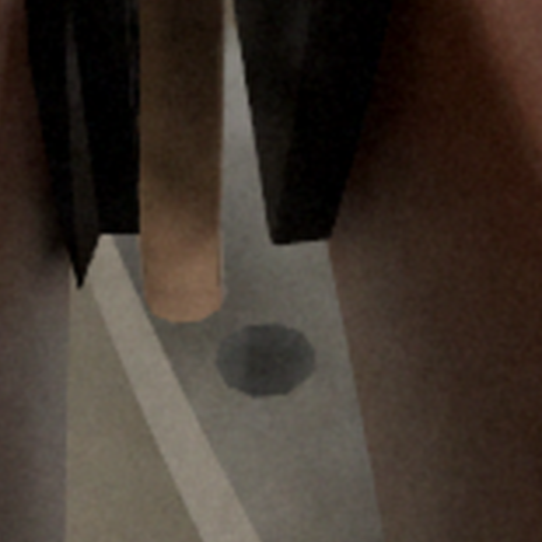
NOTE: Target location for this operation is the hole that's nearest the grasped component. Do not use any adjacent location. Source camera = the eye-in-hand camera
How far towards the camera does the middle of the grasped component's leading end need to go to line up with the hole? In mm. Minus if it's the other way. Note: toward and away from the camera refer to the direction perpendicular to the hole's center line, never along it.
3.2

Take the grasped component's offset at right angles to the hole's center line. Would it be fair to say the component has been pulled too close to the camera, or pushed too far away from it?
pushed

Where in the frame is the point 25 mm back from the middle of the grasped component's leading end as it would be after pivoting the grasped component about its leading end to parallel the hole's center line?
(185, 108)

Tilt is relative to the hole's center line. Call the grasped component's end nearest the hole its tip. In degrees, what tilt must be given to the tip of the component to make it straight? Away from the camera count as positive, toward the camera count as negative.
+9°

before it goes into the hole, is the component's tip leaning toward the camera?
yes

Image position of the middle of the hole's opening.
(266, 359)

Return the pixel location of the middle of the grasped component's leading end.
(184, 297)

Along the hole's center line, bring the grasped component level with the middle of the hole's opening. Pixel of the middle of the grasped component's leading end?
(184, 332)

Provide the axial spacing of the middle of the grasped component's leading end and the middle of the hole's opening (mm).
6.3 mm
